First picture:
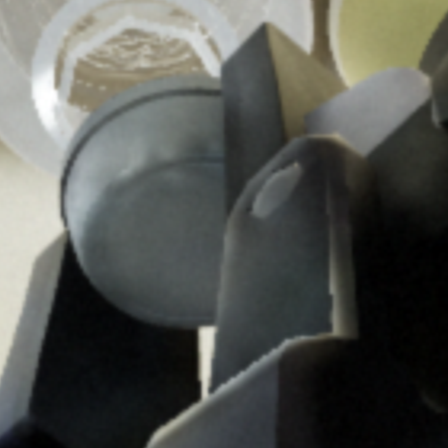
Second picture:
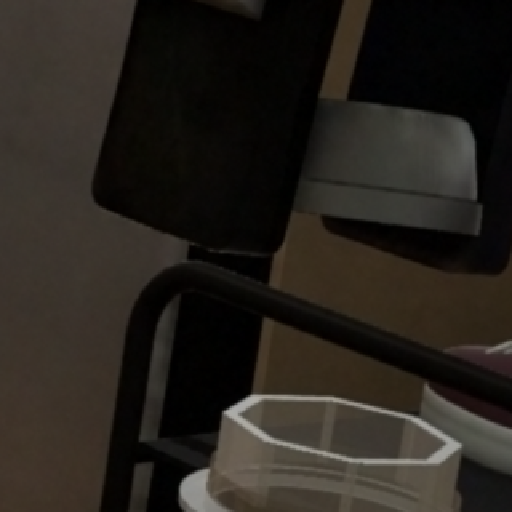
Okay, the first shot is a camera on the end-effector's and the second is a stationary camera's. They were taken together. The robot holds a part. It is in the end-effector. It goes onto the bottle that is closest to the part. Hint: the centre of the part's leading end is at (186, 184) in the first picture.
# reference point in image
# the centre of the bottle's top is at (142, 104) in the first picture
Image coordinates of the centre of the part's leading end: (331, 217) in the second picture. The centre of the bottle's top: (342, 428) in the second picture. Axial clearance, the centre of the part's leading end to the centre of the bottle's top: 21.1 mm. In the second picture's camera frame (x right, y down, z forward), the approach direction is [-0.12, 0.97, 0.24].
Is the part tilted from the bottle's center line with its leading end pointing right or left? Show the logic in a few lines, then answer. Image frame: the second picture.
Leading end at (331, 217)
10 mm back along its center line: (344, 121)
If it were straight, that would be at (346, 123)
The difference has a component of 2.6 px left
At about 9.88 px/mm, that's 2.6 / 9.88 = 0.3 mm
Its tail end leans asin(0.3 / 10) = 2° that way, so its leading end points right
Answer: Right
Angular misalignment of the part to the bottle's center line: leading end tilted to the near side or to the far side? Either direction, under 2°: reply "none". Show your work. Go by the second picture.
Leading end at (331, 217)
10 mm back along its center line: (344, 121)
If it were straight, that would be at (346, 123)
The difference has a component of 3.2 px to the far side
At about 1.64 px/mm, that's 3.2 / 1.64 = 2.0 mm
Its tail end leans asin(2.0 / 10) = 12° that way, so its leading end points to the near side
Answer: Near side
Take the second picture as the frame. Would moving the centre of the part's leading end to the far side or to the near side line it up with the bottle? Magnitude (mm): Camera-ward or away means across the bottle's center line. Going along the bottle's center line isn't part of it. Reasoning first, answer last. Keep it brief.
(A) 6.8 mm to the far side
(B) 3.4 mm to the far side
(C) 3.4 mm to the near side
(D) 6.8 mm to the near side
The second picture: leading end at (331, 217), bottle at (342, 428)
The first picture: leading end at (186, 184), bottle at (142, 104)
Let g be the gap along the axis, d the offset away from the second picture's camera, and s the offset to the right in the second picture
s ≈ -4.6 mm
In the second picture it looks 21.2 mm out along the axis: 0.97 g + 0.26 d = 21.2
In the first picture it looks 9.9 mm out along the axis: 0.31 g + 0.95 d - 0.04 s = 9.9
Solving: g = 20.9 mm, d = 3.4 mm
Answer: C
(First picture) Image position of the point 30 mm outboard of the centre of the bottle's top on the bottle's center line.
(149, 190)
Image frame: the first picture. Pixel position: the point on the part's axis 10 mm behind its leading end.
(195, 235)
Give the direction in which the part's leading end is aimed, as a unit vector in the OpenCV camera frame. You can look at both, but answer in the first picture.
[-0.11, -0.51, 0.85]
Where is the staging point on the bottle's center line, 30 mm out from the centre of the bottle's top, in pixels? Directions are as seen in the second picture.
(389, 145)
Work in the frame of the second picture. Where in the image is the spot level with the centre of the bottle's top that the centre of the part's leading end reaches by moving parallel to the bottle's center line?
(299, 412)
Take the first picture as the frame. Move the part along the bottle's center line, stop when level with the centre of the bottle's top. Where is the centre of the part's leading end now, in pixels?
(176, 125)
